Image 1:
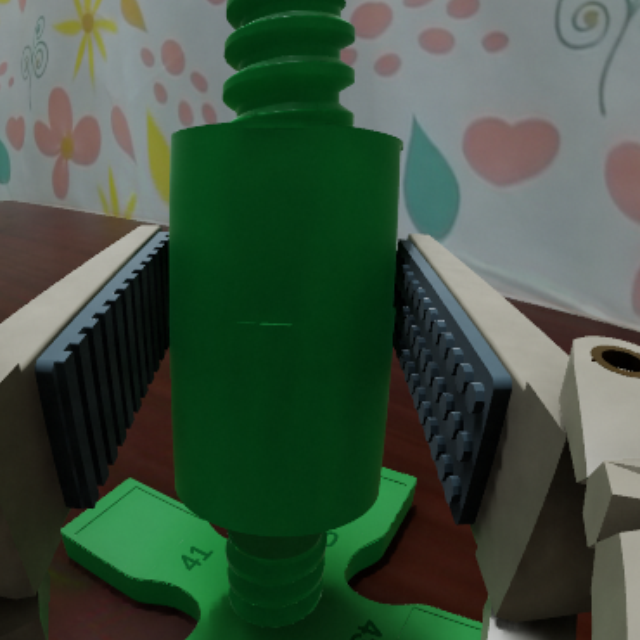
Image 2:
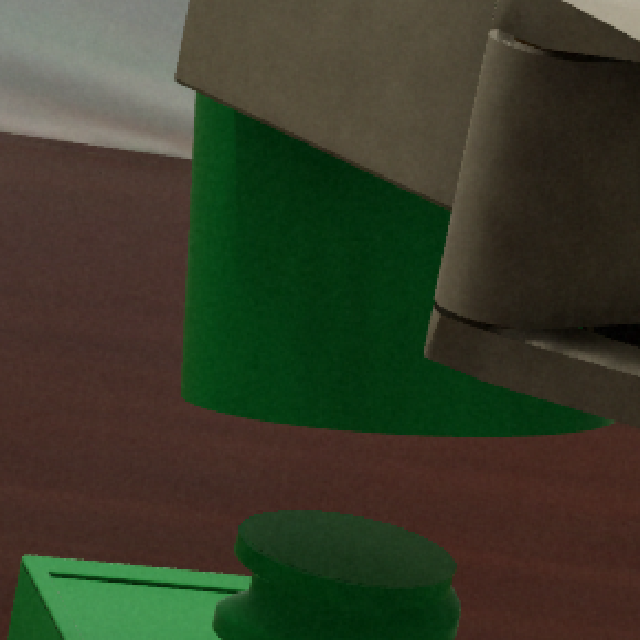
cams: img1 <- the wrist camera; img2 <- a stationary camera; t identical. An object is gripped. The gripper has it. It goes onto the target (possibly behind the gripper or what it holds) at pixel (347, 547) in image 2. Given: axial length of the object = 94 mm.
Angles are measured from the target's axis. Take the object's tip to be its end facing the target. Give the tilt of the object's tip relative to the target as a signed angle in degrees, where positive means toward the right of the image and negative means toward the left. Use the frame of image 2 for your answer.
+8°

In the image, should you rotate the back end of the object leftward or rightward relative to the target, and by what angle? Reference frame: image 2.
Rightward, 8°

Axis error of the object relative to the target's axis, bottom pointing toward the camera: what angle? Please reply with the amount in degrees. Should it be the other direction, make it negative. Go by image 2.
8

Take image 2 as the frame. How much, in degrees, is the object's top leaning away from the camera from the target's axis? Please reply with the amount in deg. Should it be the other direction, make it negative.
8

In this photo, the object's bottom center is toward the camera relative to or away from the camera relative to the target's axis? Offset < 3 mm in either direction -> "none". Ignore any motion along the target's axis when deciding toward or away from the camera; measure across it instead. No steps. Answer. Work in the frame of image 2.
none

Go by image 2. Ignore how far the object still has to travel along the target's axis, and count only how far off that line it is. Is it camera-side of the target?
Yes.
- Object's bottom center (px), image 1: (277, 480)
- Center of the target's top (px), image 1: (274, 524)
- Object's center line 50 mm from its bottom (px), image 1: (284, 232)
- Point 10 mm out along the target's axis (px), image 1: (274, 492)
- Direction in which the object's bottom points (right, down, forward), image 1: [-0.03, 0.97, 0.22]
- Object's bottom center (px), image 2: (398, 404)
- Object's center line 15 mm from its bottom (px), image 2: (407, 249)
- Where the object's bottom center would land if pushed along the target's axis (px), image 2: (368, 555)
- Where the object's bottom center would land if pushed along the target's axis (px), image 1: (276, 532)
